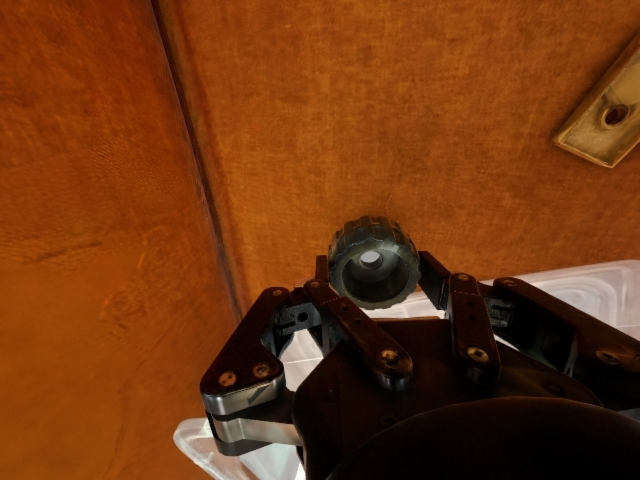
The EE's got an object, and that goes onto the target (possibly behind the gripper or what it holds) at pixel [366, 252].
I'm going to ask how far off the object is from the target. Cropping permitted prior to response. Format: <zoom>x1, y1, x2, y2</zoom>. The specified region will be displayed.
<zoom>280, 160, 430, 310</zoom>
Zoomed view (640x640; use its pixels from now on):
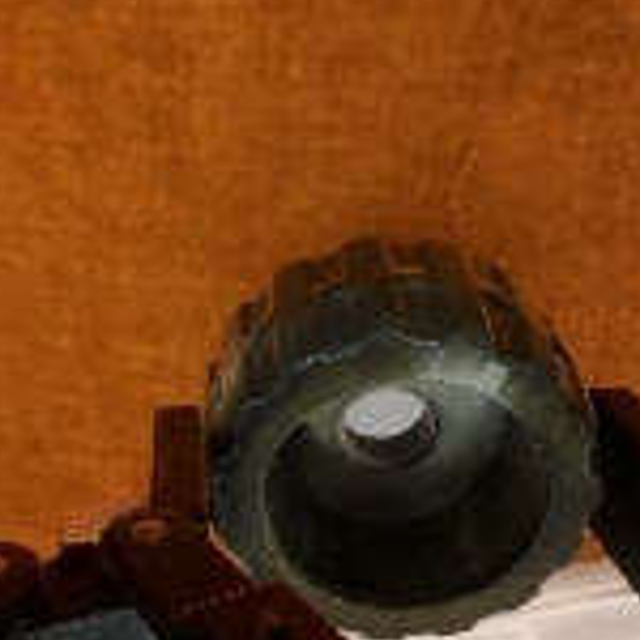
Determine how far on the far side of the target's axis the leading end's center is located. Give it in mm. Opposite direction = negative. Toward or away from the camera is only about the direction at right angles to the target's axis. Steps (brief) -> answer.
Leading end at (381, 397), target at (369, 394)
Gap along the axis ≈ 2.0 mm
Pushed straight on, it lands at (380, 391)
Its miss has a component of 2.8 px toward the camera
Scale that way ≈ 4.89 px/mm
Offset = 2.8 / 4.89 = 0.6 mm
=> -0.6
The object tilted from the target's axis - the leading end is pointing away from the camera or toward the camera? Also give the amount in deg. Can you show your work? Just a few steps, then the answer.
Leading end at (381, 397)
20 mm back along its center line: (395, 464)
If it were straight, that would be at (387, 465)
The difference has a component of 0.4 px toward the camera
At about 5.27 px/mm, that's 0.4 / 5.27 = 0.1 mm
Its rear end leans asin(0.1 / 20) = 0° that way
=> 0°
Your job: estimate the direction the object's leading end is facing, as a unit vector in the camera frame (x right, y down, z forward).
[0.07, -0.48, 0.88]
